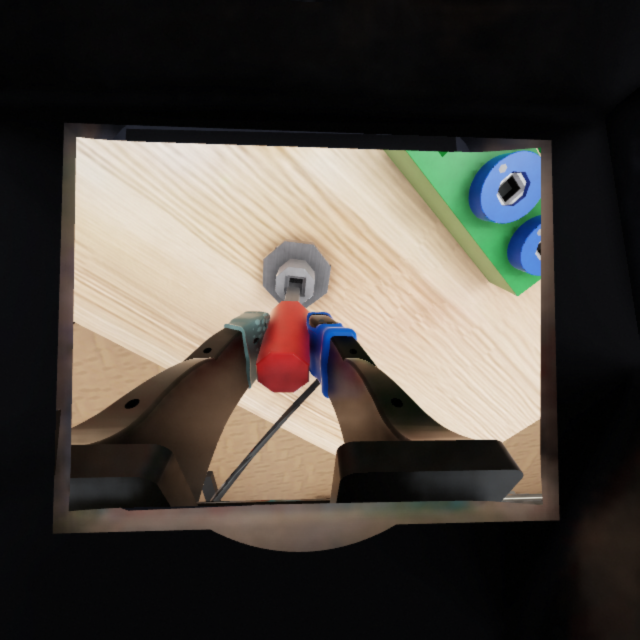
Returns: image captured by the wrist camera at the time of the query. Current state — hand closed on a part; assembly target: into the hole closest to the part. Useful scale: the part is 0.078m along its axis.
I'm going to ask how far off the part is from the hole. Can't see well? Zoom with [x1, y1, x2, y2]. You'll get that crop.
[240, 250, 340, 350]
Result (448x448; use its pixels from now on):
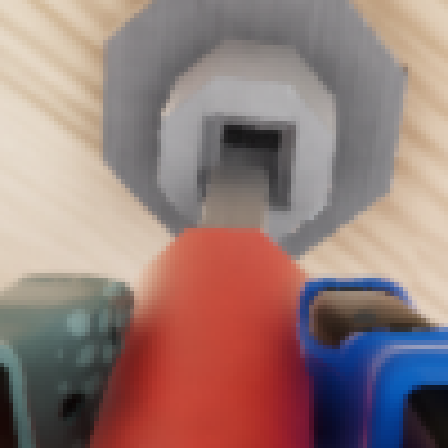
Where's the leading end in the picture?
(240, 187)
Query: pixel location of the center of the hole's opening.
(246, 162)
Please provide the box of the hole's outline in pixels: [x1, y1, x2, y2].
[199, 116, 293, 207]
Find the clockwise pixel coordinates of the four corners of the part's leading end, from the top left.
(214, 162), (266, 164), (265, 211), (214, 210)
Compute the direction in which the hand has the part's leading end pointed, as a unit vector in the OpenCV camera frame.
[-0.04, -0.48, 0.88]
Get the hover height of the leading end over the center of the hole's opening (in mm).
1
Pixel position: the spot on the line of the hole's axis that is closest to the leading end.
(245, 165)
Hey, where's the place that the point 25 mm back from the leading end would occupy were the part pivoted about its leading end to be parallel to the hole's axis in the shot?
(228, 261)
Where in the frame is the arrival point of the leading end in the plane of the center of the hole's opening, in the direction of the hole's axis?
(240, 184)
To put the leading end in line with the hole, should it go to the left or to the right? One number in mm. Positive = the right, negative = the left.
0
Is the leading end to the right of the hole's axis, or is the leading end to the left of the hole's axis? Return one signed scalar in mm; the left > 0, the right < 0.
0
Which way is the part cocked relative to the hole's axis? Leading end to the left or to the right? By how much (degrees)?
1° left
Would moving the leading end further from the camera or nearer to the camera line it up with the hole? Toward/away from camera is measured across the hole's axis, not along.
Nearer
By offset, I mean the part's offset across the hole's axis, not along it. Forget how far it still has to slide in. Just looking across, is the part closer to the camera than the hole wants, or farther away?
farther away
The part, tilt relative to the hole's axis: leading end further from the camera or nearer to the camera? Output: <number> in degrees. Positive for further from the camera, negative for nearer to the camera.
-1
